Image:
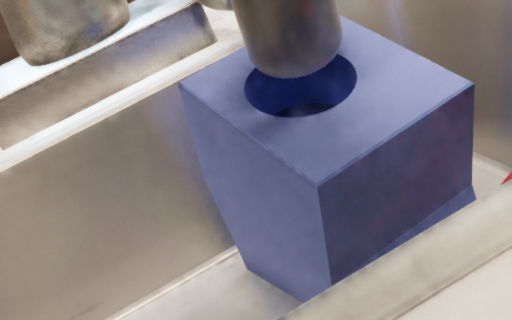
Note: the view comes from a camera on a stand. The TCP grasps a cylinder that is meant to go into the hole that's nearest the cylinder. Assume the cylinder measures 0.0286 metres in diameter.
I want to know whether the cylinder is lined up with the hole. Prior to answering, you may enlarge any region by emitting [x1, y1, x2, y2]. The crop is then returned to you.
[230, 0, 420, 190]
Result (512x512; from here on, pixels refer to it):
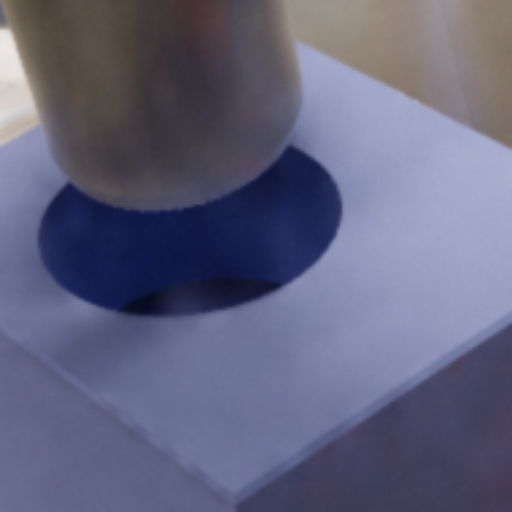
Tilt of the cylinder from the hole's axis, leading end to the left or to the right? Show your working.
Leading end at x=178, y=126
10 mm back along its center line: x=159, y=55
If it were straight, that would be at x=166, y=48
The difference has a component of 7.9 px to the left
At about 9.39 px/mm, that's 7.9 / 9.39 = 0.8 mm
Its back end leans asin(0.8 / 10) = 5° that way, so its leading end points to the right
Final answer: right
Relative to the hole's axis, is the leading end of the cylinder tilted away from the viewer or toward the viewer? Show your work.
If it were straight, the cylinder would be seen about 57° from end-on
It's seen about 51° from end-on
Its back end leans 57 - 51 = 6° toward the viewer, so its leading end points away from the viewer
Final answer: away
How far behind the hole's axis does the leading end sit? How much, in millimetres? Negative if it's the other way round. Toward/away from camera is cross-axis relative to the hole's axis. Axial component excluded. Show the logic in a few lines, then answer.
Leading end at x=178, y=126, hole at x=188, y=219
Gap along the axis ≈ 5.0 mm
Pushed straight in, it lands at x=183, y=164
Its miss has a component of 55.5 px away from the viewer
Scale that way ≈ 5.27 px/mm
Offset = 55.5 / 5.27 = 10.5 mm
Final answer: 10.5
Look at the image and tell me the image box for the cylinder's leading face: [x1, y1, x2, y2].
[55, 45, 303, 214]
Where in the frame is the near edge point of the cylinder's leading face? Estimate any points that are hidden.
x=191, y=210
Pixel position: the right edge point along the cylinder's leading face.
x=303, y=98
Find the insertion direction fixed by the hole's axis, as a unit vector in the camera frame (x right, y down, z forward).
[0.16, 0.74, 0.65]
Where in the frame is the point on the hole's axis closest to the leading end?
x=182, y=181
